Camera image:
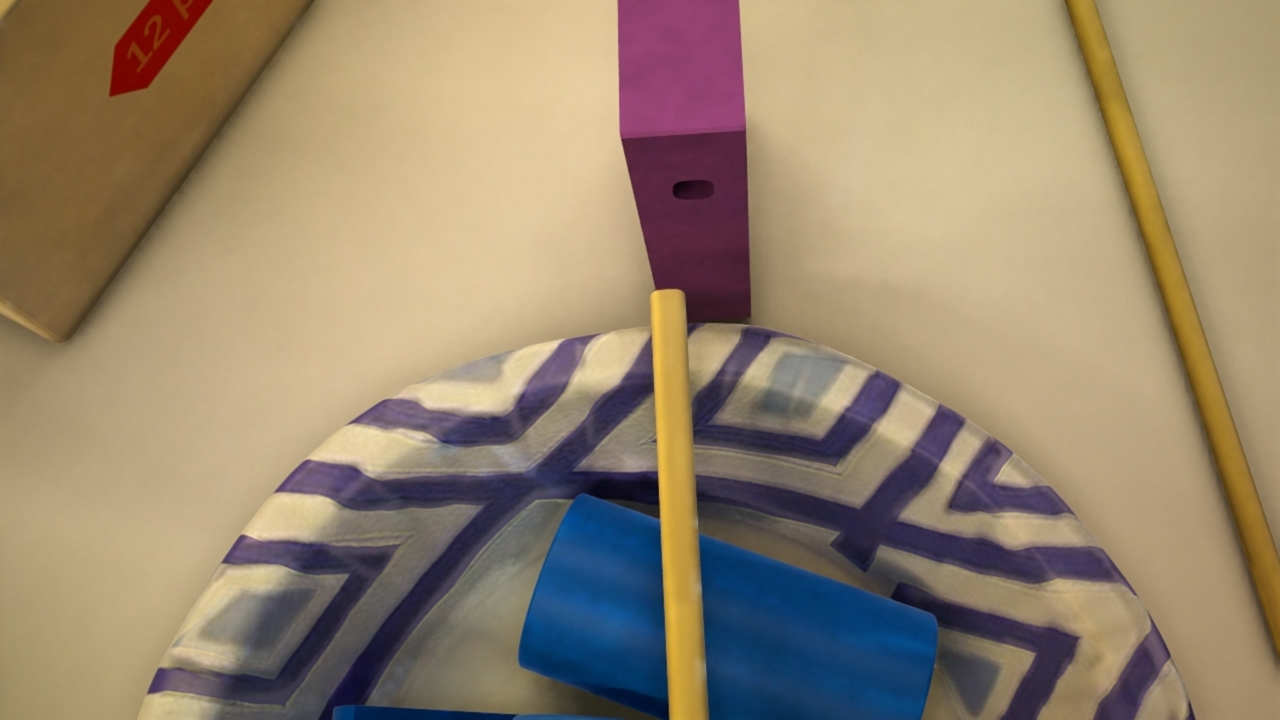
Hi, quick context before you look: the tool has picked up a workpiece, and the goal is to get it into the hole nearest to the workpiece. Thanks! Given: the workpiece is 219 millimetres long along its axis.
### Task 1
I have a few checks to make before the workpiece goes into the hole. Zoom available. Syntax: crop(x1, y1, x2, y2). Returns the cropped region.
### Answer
crop(490, 70, 850, 430)
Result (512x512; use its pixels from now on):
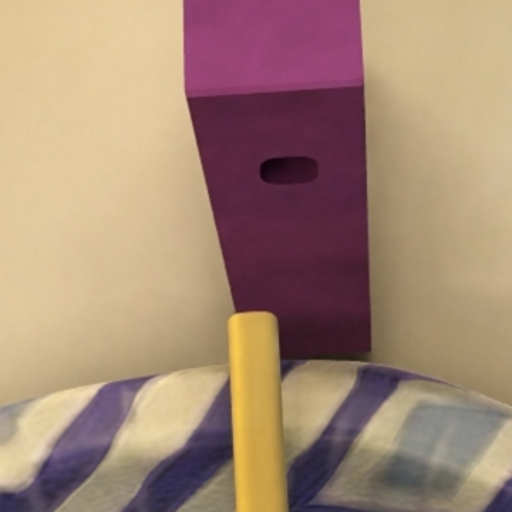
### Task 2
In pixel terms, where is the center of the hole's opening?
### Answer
(289, 170)
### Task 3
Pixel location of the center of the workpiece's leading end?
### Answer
(252, 320)
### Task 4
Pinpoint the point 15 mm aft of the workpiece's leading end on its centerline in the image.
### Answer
(259, 460)
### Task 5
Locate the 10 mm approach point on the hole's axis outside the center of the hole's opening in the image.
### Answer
(292, 259)
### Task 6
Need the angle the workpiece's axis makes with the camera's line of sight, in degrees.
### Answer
67.8°
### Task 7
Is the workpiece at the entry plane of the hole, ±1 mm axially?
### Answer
No
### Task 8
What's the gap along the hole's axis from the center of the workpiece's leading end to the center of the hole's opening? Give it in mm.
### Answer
15.5 mm
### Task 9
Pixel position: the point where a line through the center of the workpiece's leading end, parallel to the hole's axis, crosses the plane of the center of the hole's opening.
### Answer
(248, 182)
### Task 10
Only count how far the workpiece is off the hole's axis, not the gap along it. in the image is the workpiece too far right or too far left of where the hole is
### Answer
too far left
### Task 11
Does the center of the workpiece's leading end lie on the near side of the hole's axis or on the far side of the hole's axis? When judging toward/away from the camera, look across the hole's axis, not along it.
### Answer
Far side
